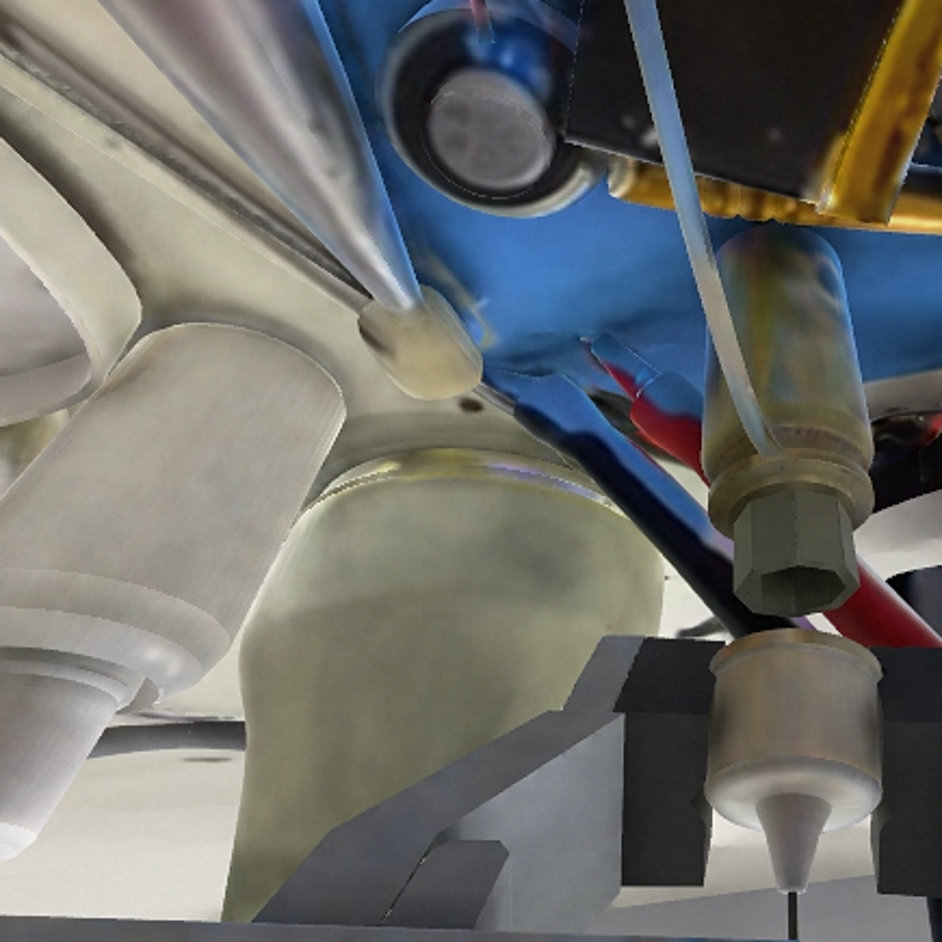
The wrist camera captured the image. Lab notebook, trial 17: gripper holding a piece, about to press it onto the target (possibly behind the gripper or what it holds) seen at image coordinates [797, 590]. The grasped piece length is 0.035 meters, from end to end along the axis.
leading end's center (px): [795, 676]
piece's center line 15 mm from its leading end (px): [792, 834]
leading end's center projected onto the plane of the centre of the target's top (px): [792, 629]
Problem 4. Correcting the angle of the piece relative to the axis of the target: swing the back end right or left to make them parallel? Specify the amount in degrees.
4.4 degrees right
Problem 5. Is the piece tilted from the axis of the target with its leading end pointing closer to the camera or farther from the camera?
farther
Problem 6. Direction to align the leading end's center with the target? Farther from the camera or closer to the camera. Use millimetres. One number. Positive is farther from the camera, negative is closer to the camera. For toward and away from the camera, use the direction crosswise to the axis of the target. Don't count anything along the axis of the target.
-10
